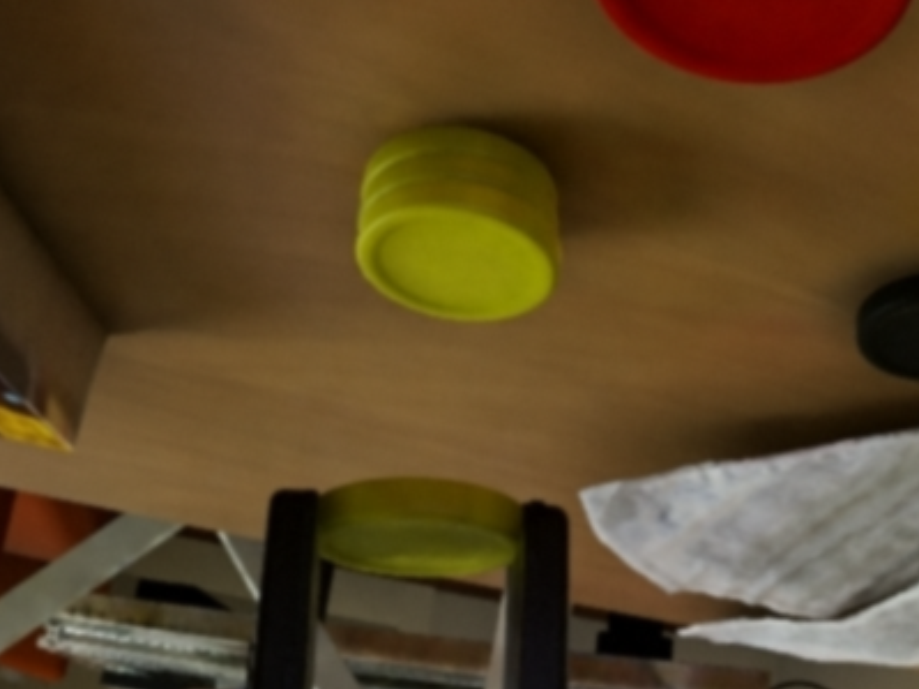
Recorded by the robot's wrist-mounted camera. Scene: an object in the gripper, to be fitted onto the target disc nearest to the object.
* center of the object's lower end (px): [419, 513]
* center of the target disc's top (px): [456, 270]
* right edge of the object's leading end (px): [527, 518]
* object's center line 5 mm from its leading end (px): [417, 546]
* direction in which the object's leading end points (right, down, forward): [0.03, -0.96, 0.27]
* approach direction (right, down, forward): [0.14, -0.95, 0.28]
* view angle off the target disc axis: 56.4 degrees
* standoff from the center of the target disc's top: 38 mm
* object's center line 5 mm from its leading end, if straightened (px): [413, 545]
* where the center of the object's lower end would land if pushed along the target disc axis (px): [455, 290]
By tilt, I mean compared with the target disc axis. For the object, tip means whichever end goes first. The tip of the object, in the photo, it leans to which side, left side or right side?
left
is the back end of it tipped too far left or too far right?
right
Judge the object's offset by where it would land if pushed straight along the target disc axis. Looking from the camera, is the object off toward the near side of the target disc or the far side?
Far side
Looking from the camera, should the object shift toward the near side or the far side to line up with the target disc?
Near side
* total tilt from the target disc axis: 6.8 degrees
